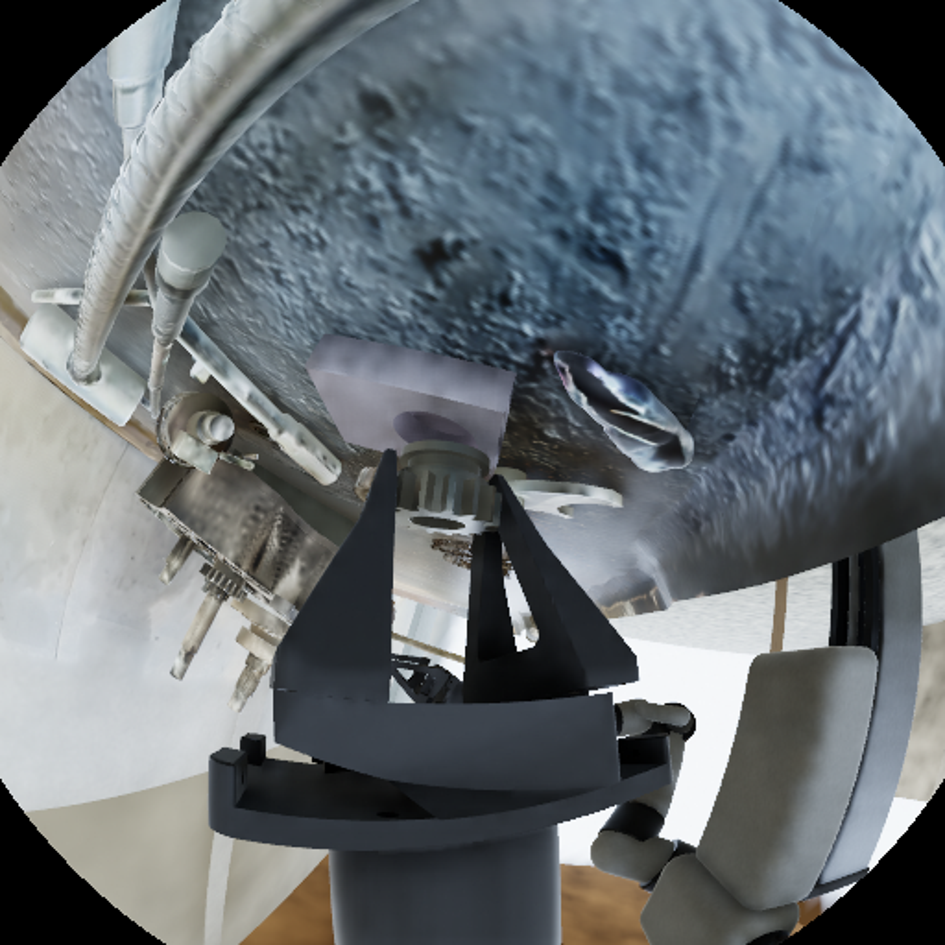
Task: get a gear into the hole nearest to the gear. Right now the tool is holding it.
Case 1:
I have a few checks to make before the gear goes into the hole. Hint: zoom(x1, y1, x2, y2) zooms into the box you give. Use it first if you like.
zoom(370, 390, 560, 580)
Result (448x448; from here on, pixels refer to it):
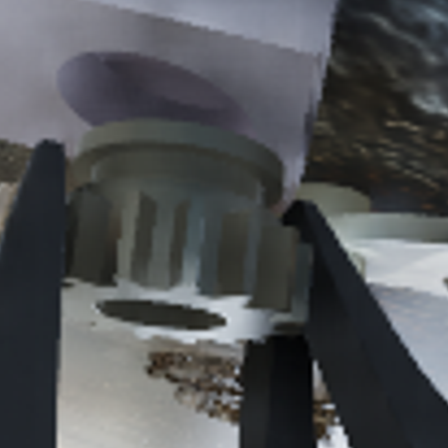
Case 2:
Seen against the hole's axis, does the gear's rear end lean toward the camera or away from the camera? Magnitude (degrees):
away, 2°
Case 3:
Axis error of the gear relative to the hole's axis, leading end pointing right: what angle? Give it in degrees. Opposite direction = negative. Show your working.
Leading end at (179, 163)
20 mm back along its center line: (162, 301)
If it were straight, that would be at (135, 293)
The difference has a component of 28.2 px right
At about 7.45 px/mm, that's 28.2 / 7.45 = 3.8 mm
Its rear end leans asin(3.8 / 20) = 11° that way, so its leading end points left
=> -11
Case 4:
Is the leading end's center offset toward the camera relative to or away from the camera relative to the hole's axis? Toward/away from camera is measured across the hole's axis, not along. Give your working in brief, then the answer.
Leading end at (179, 163), hole at (154, 111)
Gap along the axis ≈ 7.9 mm
Pushed straight in, it lands at (196, 116)
Its miss has a component of 10.1 px toward the camera
Scale that way ≈ 3.05 px/mm
Offset = 10.1 / 3.05 = 3.3 mm
=> toward
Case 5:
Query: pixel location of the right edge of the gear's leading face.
(282, 180)
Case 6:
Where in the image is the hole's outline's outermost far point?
(142, 151)
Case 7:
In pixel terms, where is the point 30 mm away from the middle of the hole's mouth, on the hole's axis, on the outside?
(86, 298)
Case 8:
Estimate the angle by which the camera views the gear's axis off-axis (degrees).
69°
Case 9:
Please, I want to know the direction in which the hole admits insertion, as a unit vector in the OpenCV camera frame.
[0.27, -0.88, 0.39]
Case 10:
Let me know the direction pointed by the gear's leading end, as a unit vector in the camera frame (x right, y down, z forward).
[0.10, -0.94, 0.33]
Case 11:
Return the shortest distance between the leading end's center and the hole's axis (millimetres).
6.9 mm
